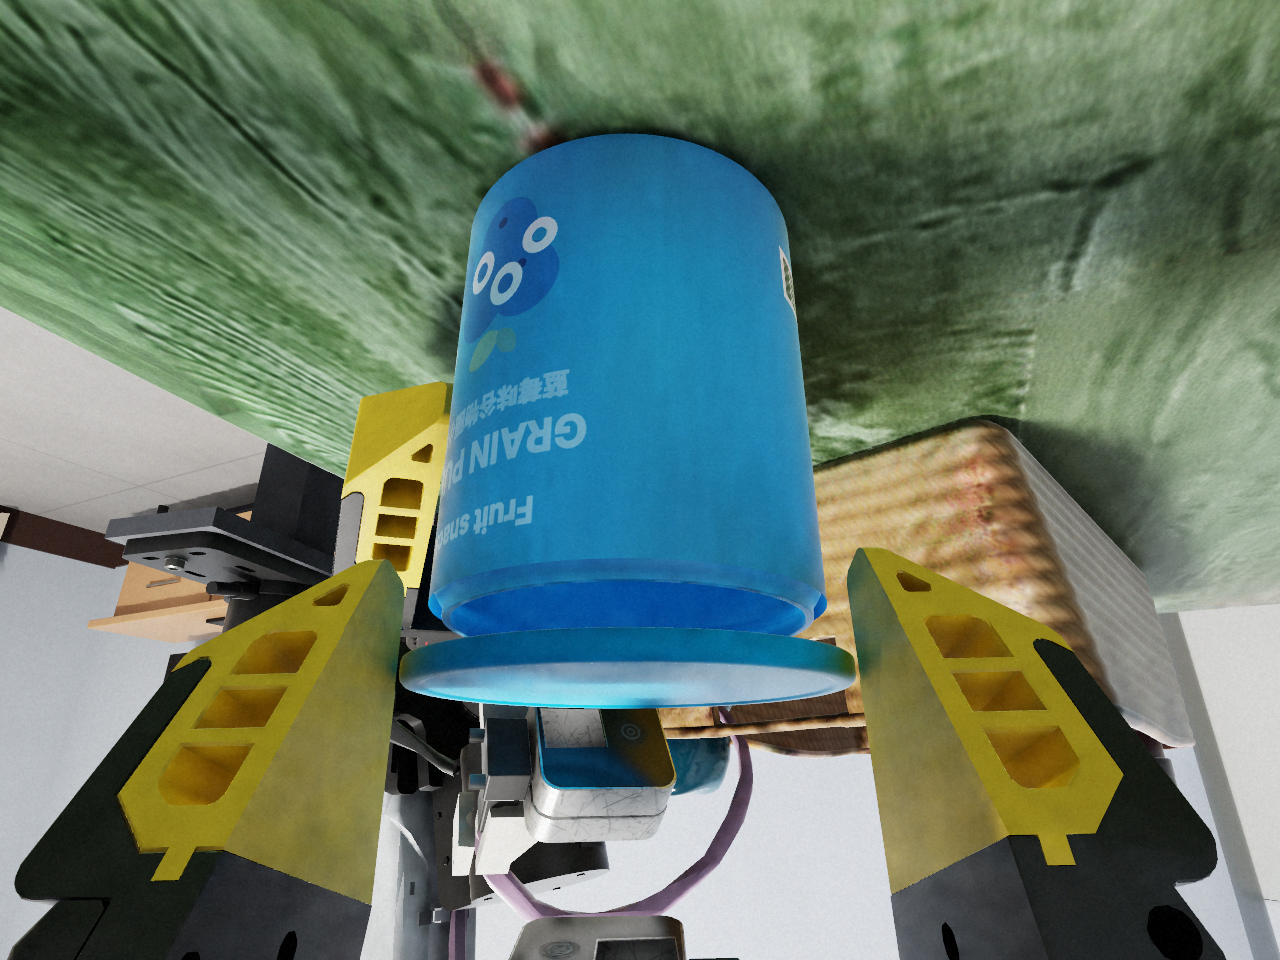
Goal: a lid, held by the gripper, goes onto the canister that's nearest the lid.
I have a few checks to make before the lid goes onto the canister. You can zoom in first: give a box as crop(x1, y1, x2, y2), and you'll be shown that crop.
crop(240, 260, 940, 960)
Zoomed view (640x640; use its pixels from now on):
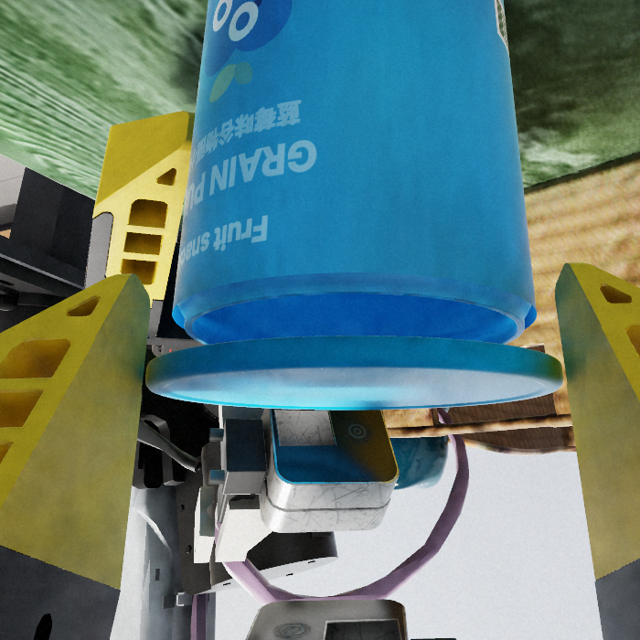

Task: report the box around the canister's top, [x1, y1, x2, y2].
[183, 291, 524, 363]

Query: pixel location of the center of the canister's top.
[355, 336]

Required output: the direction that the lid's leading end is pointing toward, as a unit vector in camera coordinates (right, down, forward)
[0.00, -0.93, 0.38]

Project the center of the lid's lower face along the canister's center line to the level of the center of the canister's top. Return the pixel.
[355, 330]

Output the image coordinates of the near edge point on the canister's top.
[355, 291]

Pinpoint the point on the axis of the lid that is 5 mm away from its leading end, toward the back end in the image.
[355, 392]

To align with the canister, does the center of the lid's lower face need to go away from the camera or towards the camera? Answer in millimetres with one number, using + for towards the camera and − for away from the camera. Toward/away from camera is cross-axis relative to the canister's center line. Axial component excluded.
-7.3

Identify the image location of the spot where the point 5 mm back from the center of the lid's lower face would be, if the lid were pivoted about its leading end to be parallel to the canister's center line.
[355, 392]

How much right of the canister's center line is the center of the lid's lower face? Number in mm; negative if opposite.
0.1

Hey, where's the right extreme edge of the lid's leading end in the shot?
[553, 371]

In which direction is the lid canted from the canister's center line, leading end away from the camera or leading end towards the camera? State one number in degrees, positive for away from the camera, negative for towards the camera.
-1

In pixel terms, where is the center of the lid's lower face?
[355, 371]

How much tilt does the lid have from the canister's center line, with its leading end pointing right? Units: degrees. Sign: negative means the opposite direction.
0

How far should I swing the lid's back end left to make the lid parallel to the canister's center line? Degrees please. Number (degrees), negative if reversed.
0

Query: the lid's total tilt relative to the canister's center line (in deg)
1
